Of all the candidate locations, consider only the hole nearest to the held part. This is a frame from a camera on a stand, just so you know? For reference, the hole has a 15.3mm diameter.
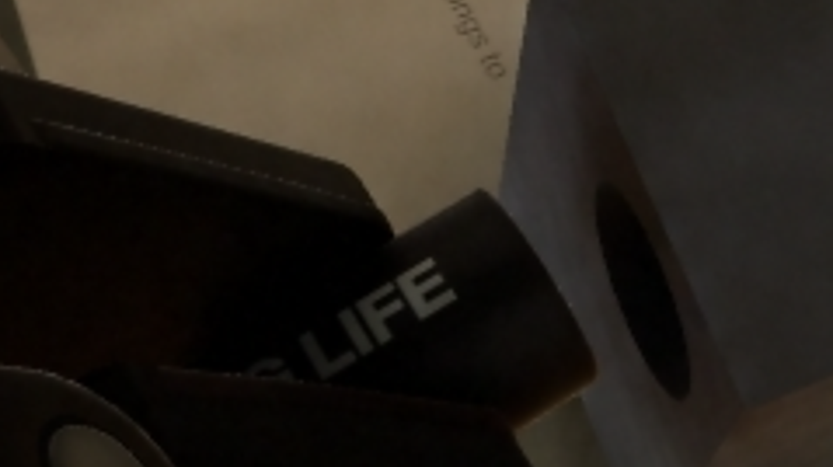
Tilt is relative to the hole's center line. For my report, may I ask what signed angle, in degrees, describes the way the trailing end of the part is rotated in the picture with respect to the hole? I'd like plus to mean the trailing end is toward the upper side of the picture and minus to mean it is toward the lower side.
-12°

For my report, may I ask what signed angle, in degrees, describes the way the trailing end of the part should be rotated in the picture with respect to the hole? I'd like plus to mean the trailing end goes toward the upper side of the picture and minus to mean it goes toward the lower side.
+12°

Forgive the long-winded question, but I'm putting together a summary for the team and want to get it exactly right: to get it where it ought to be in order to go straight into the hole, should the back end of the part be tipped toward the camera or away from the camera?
Toward

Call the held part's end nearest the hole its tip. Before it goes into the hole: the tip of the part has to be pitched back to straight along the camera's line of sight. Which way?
Away from the lens

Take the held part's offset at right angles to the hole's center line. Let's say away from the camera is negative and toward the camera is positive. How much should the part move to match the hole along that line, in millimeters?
-5 mm

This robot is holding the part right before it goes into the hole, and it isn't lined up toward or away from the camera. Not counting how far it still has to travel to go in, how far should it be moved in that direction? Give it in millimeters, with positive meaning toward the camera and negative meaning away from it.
-5 mm

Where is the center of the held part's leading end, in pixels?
(542, 279)

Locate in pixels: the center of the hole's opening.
(640, 290)

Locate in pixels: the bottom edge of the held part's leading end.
(603, 377)

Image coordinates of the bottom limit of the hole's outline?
(681, 401)

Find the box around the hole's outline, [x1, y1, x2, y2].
[594, 181, 690, 401]

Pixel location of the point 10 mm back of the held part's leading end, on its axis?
(404, 367)

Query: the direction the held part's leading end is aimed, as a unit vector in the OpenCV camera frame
[0.83, -0.51, 0.21]

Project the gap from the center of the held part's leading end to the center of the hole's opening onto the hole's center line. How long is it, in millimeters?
7 mm

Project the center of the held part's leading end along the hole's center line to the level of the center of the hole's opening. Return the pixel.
(644, 242)

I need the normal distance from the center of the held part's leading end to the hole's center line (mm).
6 mm
